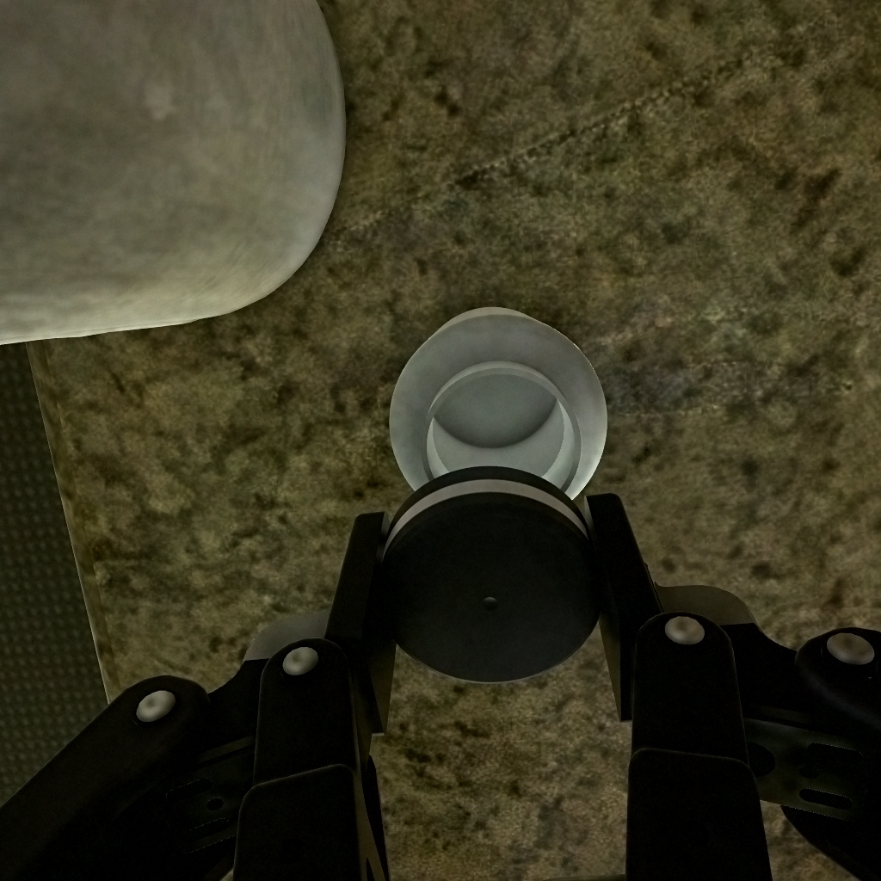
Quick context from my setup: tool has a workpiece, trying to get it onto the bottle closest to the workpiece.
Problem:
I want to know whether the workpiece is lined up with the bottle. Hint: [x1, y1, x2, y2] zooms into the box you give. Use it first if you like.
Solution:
[210, 320, 740, 850]
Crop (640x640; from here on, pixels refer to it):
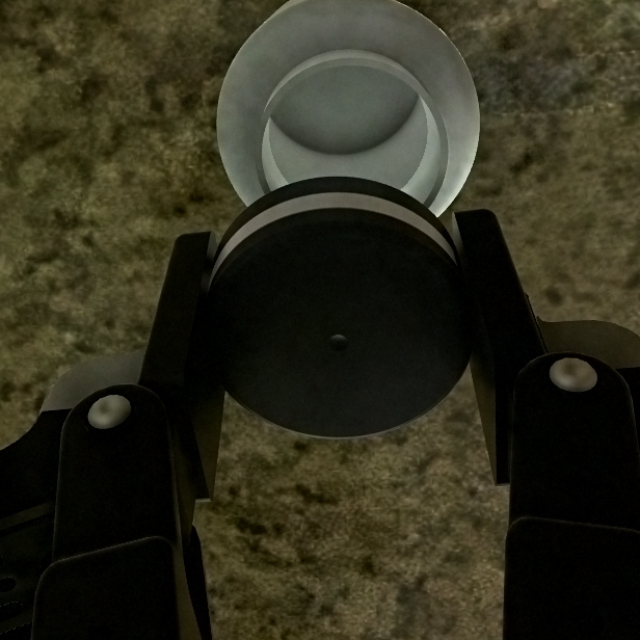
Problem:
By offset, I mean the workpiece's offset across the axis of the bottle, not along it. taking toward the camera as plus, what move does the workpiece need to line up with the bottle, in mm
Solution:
+19 mm
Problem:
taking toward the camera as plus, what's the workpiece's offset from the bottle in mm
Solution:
-19 mm
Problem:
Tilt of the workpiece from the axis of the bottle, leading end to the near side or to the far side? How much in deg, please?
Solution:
14° to the near side
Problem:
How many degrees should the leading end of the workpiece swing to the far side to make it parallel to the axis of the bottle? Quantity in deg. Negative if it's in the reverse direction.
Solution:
+14
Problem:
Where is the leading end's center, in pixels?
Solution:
(335, 283)
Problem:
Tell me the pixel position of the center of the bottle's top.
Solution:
(350, 154)
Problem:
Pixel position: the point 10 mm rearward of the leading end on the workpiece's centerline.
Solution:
(337, 323)
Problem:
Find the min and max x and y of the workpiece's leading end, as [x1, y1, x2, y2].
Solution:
[212, 174, 461, 379]
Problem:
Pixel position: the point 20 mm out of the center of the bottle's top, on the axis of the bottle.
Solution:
(355, 186)
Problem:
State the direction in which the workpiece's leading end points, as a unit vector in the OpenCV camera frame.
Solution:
[0.04, -0.44, 0.90]
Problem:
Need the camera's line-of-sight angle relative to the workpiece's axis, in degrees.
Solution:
36
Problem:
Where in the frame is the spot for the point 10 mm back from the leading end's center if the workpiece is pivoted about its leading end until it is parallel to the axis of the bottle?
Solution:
(336, 309)
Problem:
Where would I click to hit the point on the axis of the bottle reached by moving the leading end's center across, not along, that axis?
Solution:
(352, 165)
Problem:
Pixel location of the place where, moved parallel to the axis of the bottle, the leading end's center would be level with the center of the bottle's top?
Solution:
(335, 267)
